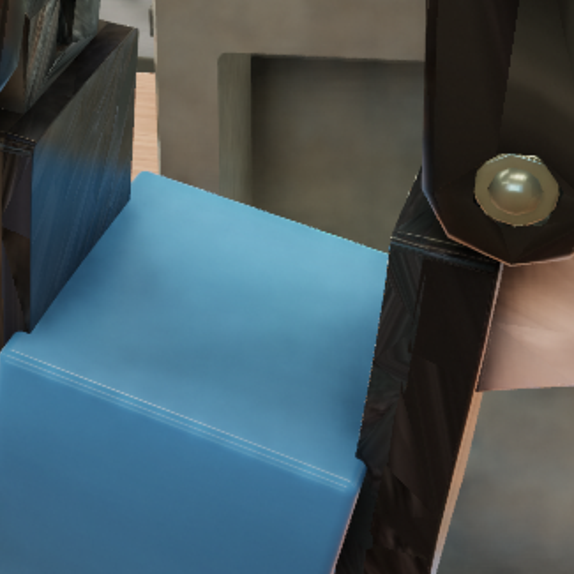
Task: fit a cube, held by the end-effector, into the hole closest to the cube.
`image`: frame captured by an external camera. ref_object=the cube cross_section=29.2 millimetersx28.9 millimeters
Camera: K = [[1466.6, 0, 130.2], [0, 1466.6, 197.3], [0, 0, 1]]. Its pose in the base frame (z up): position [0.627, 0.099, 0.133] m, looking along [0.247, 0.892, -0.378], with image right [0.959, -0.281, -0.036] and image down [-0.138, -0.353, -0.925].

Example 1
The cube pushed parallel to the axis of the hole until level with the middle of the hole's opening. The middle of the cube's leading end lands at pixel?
[322, 198]
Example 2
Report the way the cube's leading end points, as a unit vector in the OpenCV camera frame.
[0.38, -0.49, 0.79]
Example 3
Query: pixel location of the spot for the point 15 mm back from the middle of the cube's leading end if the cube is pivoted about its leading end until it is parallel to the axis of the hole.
[222, 418]
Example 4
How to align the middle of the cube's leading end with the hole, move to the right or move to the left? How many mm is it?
4.4 mm right
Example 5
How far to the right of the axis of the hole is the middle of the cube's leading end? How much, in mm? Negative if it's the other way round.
-4.4
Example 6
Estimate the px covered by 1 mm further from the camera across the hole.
7.9
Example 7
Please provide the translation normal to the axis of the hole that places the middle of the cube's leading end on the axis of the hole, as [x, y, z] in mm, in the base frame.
[3.9, -2.5, 0.2]
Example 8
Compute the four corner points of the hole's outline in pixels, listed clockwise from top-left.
[217, 51], [523, 65], [504, 345], [221, 318]
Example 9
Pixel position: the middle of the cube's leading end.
[258, 338]
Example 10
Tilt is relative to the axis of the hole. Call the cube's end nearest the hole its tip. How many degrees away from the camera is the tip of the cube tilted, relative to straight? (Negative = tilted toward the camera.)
-9.7°
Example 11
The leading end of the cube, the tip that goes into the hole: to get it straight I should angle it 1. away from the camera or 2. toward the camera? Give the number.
1
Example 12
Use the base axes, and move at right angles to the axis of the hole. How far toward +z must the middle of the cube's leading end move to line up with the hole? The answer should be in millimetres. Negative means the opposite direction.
0.2
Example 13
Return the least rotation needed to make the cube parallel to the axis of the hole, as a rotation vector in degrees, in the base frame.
[-7, 4, 6]
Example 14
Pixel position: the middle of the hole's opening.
[362, 200]
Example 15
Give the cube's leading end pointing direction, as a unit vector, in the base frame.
[0.62, 0.77, 0.14]
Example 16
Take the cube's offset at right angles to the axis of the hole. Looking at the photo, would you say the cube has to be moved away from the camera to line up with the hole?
No
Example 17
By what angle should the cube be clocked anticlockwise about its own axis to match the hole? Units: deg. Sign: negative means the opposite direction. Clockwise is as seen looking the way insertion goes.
13.9
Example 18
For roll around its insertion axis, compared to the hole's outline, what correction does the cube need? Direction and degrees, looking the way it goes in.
Counterclockwise 13.9°
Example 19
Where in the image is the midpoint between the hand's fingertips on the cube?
[214, 481]
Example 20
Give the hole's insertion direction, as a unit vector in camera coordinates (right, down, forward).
[0.28, -0.37, 0.88]
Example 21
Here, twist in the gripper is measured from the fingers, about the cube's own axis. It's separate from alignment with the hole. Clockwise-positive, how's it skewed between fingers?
+5.8°
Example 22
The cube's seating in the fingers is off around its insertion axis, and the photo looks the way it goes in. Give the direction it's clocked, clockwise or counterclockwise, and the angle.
clockwise, 5.8°
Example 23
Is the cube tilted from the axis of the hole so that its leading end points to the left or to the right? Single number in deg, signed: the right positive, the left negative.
3.0
